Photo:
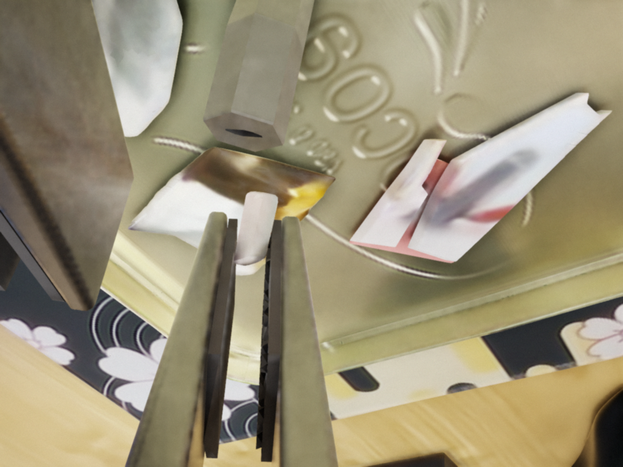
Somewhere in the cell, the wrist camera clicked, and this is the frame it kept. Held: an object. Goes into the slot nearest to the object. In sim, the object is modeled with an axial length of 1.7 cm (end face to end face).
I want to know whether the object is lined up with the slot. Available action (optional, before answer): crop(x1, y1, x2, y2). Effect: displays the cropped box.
crop(150, 80, 390, 320)
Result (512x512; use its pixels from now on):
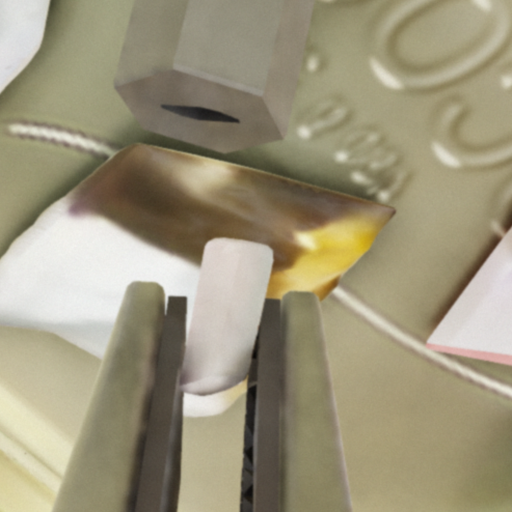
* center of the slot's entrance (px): (200, 113)
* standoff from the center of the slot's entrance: 11.5 mm
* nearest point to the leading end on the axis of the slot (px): (176, 214)
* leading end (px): (242, 239)
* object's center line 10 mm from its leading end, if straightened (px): (222, 330)
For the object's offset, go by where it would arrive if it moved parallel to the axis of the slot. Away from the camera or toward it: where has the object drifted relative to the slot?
Away from it
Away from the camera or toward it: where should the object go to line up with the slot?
Toward it
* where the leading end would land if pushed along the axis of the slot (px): (263, 140)
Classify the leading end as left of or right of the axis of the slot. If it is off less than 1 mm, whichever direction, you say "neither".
right
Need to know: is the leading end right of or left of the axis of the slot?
right
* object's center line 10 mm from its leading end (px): (222, 331)
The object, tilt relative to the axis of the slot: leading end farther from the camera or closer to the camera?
closer
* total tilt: 4°
